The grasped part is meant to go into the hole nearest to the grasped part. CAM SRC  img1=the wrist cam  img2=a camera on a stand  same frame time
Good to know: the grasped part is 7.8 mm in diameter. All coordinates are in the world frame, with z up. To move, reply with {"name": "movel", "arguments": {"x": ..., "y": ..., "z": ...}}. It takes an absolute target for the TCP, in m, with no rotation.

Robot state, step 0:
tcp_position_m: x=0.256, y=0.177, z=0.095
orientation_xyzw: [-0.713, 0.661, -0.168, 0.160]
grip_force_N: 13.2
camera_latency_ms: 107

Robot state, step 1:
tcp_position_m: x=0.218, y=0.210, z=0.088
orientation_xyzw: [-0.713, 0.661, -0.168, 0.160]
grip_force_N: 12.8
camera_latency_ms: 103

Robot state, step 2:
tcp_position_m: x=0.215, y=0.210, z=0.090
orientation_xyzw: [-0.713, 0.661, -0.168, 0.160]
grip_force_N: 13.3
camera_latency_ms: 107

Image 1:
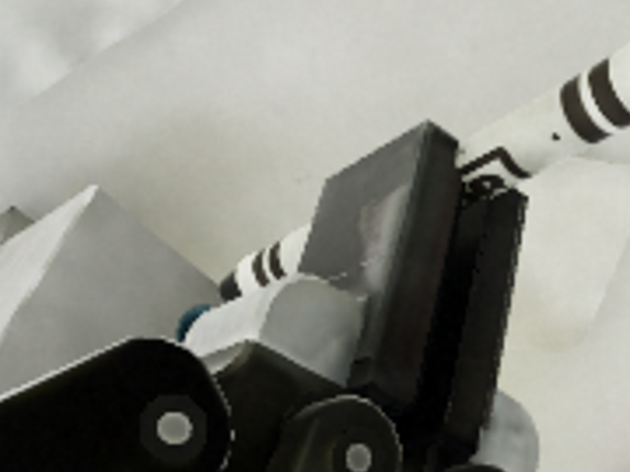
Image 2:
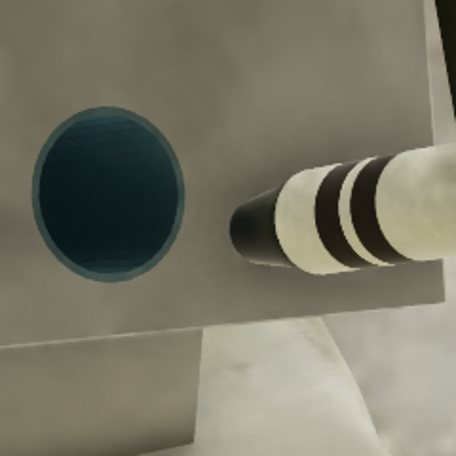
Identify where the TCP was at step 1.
x=0.218, y=0.210, z=0.088
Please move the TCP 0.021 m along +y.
{"name": "movel", "arguments": {"x": 0.215, "y": 0.231, "z": 0.090}}
